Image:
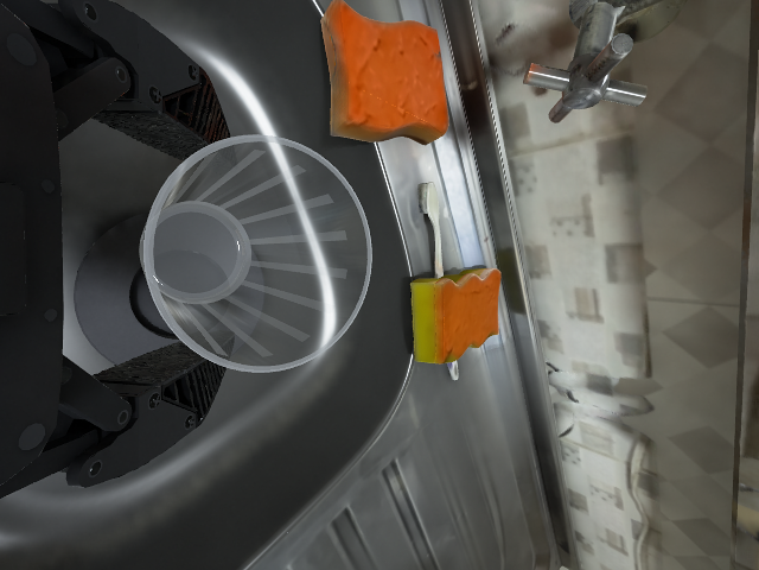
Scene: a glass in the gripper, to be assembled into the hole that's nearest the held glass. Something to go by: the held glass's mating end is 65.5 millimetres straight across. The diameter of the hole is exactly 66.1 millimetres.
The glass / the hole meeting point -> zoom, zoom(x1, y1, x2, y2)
zoom(10, 30, 340, 360)
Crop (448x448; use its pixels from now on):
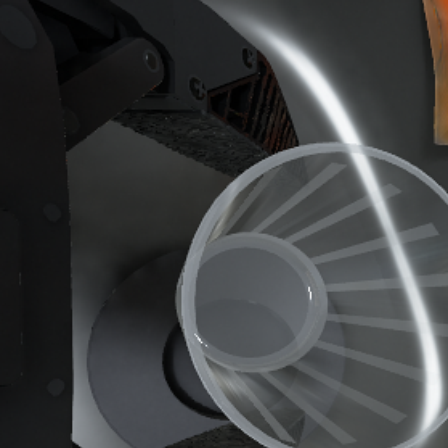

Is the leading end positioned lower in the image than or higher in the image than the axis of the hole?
Higher

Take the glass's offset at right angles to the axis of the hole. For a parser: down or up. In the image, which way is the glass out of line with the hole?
up

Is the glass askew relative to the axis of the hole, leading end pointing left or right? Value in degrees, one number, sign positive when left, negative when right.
0
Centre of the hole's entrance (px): [236, 359]
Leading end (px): [252, 303]
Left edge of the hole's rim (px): [162, 364]
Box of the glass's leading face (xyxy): [179, 240, 314, 364]
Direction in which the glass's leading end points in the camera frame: [-0.65, -0.08, 0.76]
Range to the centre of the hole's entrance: 29.9 cm

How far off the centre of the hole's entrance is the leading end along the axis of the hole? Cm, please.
Can't tell exactly when looking along the axis: roughly 1.5 to 4.5 cm. A side view would settle it.
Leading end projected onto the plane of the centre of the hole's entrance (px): [236, 303]
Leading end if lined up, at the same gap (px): [251, 365]
